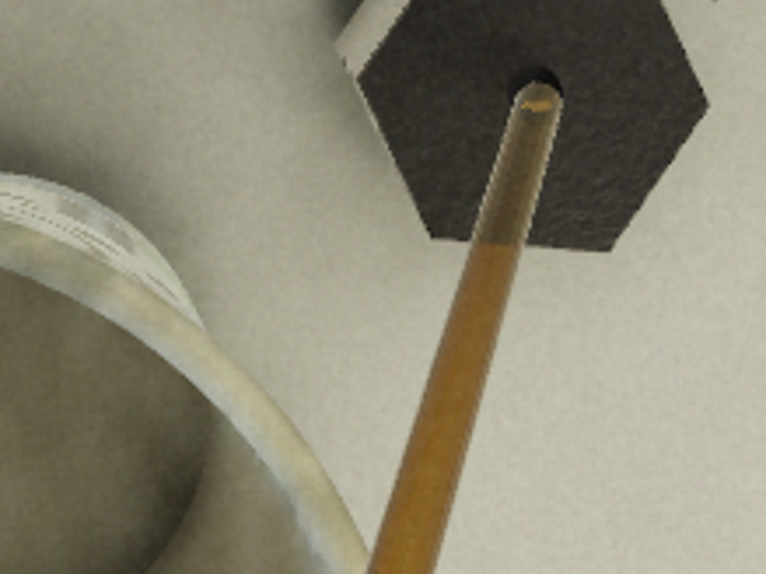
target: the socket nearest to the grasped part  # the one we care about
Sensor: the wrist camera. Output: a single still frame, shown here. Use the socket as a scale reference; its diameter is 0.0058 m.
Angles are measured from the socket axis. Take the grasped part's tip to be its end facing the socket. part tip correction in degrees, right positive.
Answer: -14.7
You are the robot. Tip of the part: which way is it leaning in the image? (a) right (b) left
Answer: a
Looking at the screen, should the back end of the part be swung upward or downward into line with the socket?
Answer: upward
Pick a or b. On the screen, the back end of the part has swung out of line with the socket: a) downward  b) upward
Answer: a
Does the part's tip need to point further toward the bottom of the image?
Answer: Yes
